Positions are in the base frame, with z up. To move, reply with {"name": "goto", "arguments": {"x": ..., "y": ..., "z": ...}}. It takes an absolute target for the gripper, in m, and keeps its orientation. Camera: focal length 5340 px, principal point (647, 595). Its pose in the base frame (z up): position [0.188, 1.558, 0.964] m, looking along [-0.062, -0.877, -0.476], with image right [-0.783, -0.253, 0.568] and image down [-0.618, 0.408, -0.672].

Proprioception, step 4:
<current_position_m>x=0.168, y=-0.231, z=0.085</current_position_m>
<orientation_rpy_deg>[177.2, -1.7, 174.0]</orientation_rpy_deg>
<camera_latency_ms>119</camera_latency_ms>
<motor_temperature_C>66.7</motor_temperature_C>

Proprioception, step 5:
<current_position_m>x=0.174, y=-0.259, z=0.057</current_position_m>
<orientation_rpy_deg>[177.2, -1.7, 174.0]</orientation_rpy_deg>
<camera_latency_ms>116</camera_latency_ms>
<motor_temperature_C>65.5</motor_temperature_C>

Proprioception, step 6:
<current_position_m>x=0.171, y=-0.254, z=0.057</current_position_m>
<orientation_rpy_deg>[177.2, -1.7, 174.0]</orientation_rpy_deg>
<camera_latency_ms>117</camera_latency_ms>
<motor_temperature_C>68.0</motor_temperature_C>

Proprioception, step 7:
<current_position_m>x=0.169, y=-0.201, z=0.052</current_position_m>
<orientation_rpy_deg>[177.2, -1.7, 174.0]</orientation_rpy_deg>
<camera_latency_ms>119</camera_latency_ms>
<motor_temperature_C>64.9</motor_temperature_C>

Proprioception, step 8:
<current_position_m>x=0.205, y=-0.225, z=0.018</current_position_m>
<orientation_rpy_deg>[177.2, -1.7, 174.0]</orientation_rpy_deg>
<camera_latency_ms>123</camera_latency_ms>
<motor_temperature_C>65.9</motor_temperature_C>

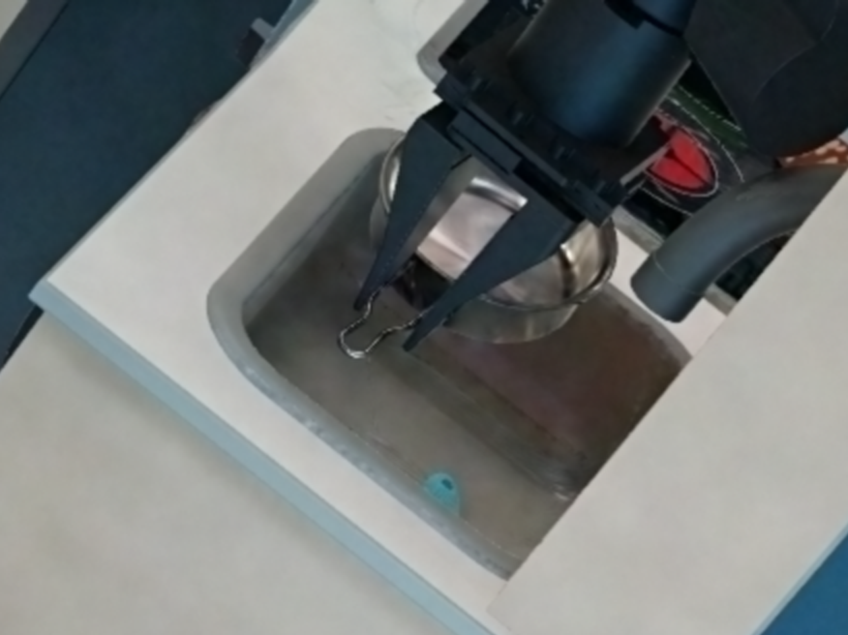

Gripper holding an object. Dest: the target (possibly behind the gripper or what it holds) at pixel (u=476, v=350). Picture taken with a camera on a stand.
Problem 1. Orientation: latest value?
[177.2, -1.7, 174.0]

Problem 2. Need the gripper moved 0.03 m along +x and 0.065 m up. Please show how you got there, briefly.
Now at x=0.205, y=-0.225, z=0.018
Move by x=0.030, y=0.000, z=0.065
x: 0.205 + 0.030 = 0.235
y: -0.225 + 0.000 = -0.225
z: 0.018 + 0.065 = 0.083
Answer: {"name": "goto", "arguments": {"x": 0.235, "y": -0.225, "z": 0.083}}

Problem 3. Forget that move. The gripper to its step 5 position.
{"name": "goto", "arguments": {"x": 0.174, "y": -0.259, "z": 0.057}}
